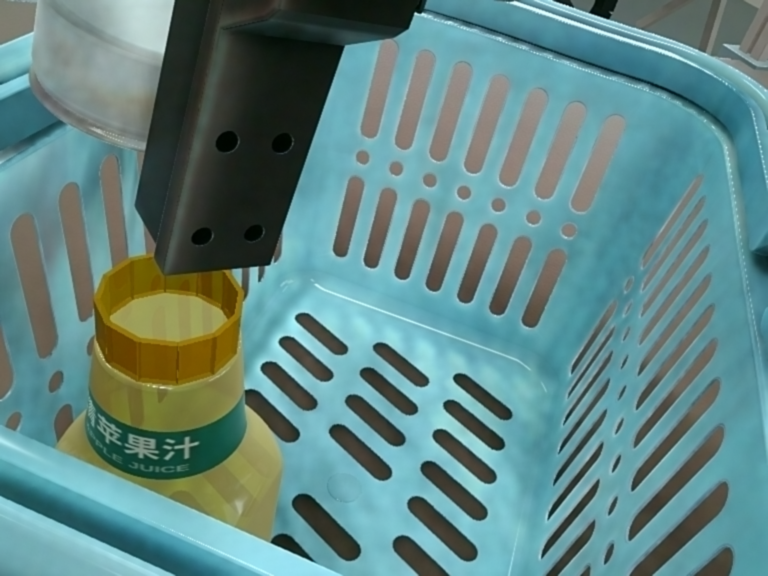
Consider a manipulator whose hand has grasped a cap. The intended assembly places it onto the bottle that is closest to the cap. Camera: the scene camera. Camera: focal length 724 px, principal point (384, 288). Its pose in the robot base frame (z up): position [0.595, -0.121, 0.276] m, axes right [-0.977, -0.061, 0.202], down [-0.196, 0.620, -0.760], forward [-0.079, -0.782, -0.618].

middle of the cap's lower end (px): (145, 100)
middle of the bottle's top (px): (171, 295)
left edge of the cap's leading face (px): (29, 73)
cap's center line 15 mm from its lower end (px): (160, 22)
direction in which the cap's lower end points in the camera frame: [-0.36, 0.75, 0.55]
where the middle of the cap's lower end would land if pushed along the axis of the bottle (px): (146, 298)
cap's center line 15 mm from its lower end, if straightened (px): (145, 20)
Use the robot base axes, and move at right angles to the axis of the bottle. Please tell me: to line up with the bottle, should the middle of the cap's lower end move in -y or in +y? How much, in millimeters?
-y, 2.7 mm
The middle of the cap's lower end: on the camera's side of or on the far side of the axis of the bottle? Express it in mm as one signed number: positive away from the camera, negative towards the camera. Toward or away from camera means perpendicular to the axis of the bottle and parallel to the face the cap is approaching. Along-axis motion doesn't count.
-1.2
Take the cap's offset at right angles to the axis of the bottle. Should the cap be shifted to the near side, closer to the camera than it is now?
No
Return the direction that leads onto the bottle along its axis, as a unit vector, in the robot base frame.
[0.00, 0.00, -1.00]
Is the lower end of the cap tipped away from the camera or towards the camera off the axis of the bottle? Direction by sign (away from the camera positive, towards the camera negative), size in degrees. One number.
-0.5
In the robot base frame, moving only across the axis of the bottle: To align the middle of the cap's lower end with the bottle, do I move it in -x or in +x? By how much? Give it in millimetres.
-x, 4.9 mm
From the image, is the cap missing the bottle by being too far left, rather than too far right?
Yes
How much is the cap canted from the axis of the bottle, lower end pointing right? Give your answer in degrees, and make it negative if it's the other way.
-9.6
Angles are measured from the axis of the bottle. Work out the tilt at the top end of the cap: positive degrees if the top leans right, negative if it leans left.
+9.6°
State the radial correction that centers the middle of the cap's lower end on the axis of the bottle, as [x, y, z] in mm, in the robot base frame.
[-4.9, -2.7, 0.0]
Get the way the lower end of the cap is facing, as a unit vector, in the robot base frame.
[0.16, 0.05, -0.99]
